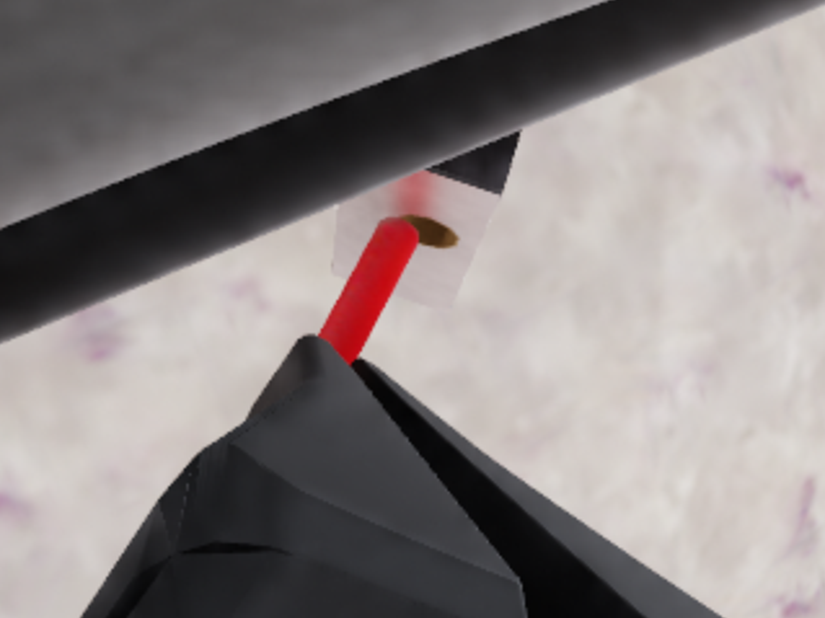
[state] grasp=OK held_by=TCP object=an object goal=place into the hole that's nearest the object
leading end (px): (404,222)
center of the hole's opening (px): (426,232)
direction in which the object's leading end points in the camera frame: [0.46, -0.84, 0.31]
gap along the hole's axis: 1 mm
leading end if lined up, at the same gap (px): (424,238)
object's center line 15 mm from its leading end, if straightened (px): (370,319)
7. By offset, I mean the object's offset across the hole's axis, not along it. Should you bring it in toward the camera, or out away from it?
Out away from it
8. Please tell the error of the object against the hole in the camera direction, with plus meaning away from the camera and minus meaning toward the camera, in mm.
-3 mm
